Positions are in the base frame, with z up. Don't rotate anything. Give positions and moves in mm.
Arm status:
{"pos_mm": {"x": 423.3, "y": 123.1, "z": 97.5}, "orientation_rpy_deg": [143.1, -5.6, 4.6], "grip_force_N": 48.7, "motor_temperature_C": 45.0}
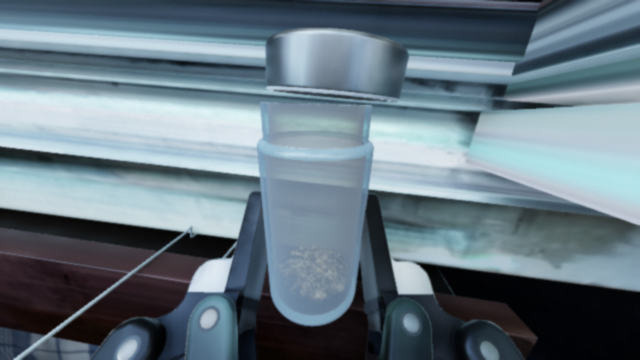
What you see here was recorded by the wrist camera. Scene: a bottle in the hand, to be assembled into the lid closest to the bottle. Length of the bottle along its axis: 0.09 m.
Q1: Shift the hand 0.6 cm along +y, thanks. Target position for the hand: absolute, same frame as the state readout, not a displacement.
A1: {"x": 423.3, "y": 129.1, "z": 97.5}
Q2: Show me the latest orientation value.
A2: [143.1, -5.6, 4.6]
